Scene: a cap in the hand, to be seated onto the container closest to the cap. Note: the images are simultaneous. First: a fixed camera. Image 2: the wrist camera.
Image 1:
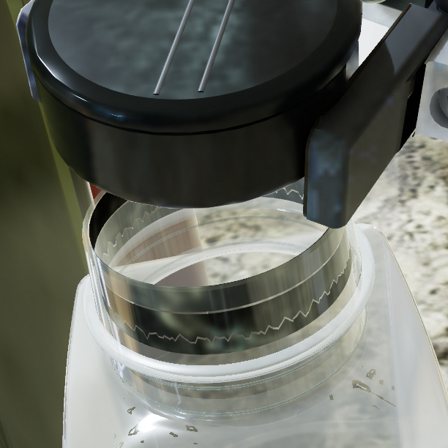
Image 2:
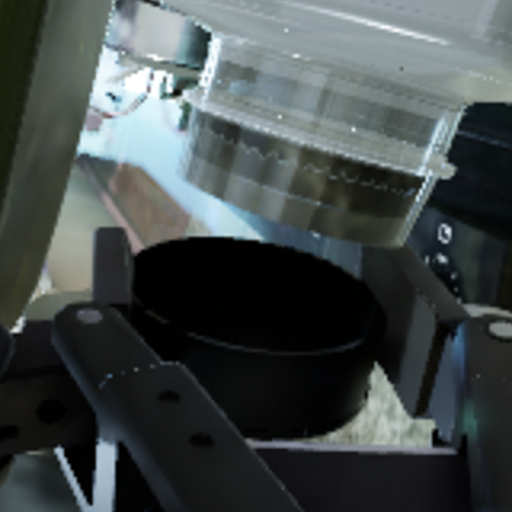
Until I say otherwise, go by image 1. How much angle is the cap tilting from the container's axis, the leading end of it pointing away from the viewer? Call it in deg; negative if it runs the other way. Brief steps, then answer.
Leading end at [201, 98]
10 mm back along its center line: [196, 52]
If it were straight, that would be at [191, 46]
The difference has a component of 5.4 px toward the viewer
At about 2.51 px/mm, that's 5.4 / 2.51 = 2.2 mm
Its back end leans asin(2.2 / 10) = 13° that way, so its leading end points away from the viewer
Final answer: 13

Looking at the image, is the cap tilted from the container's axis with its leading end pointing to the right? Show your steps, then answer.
Leading end at [201, 98]
10 mm back along its center line: [196, 52]
If it were straight, that would be at [191, 46]
The difference has a component of 3.4 px to the right
At about 5.9 px/mm, that's 3.4 / 5.9 = 0.6 mm
Its back end leans asin(0.6 / 10) = 3° that way, so its leading end points to the left
Final answer: No

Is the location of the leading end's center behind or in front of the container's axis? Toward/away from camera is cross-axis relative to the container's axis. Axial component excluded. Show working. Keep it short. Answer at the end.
Image 1: leading end at [201, 98], container at [212, 204]
Image 2: leading end at [250, 286], container at [286, 205]
Let g be the gap along the axis, d the offset away from image 1's camera, and s the offset to the right in image 1
s ≈ 1.3 mm
In image 1 it looks 18.7 mm out along the axis: 0.84 g + 0.55 d = 18.7
In image 2 it looks 18.3 mm out along the axis: 0.99 g + 0.14 d + 0.06 s = 18.3
Solving: g = 17.3 mm, d = 7.5 mm
Final answer: Behind
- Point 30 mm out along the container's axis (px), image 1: [185, 53]
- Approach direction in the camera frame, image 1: [0.16, 0.79, 0.59]
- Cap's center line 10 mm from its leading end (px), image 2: [243, 328]
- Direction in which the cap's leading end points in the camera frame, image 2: [0.06, -0.92, -0.40]
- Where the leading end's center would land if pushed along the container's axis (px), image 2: [276, 208]
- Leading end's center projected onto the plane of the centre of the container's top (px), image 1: [215, 181]
